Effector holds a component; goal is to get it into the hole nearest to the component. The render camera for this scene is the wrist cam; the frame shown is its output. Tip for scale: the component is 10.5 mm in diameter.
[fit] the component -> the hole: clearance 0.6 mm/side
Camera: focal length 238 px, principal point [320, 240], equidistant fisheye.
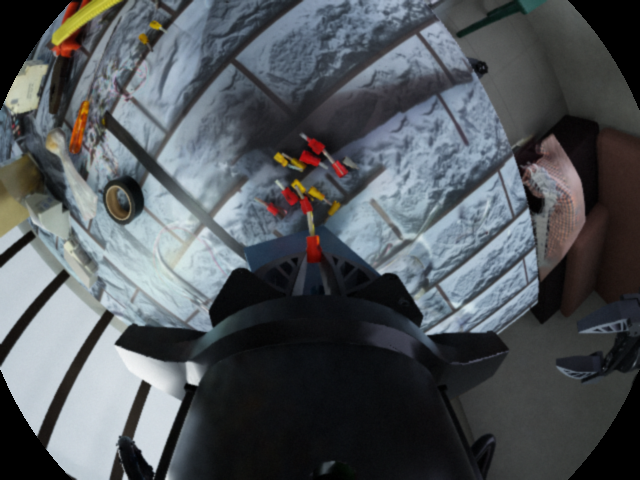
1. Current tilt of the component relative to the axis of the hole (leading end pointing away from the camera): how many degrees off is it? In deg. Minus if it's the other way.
-24
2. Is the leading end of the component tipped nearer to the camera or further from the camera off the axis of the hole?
nearer
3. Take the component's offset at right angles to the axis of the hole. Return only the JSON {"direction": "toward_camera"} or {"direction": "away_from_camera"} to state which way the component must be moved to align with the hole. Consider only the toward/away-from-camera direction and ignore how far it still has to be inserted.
{"direction": "toward_camera"}
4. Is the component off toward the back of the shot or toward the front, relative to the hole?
Toward the back
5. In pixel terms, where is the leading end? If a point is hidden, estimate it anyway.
[315, 261]
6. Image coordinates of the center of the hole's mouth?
[318, 290]
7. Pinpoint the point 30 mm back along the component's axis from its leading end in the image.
[310, 215]
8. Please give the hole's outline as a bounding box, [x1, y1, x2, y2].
[309, 285, 326, 296]
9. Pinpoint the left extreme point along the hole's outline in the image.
[309, 291]
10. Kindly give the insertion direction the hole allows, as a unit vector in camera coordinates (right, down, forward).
[0.08, 0.87, 0.49]
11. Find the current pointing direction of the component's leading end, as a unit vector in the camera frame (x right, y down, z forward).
[0.09, 0.99, 0.10]
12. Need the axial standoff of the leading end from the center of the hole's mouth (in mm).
23.2 mm
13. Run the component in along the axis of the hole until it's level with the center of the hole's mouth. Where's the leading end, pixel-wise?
[317, 287]
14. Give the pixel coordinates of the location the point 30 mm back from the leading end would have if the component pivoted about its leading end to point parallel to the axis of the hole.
[310, 219]
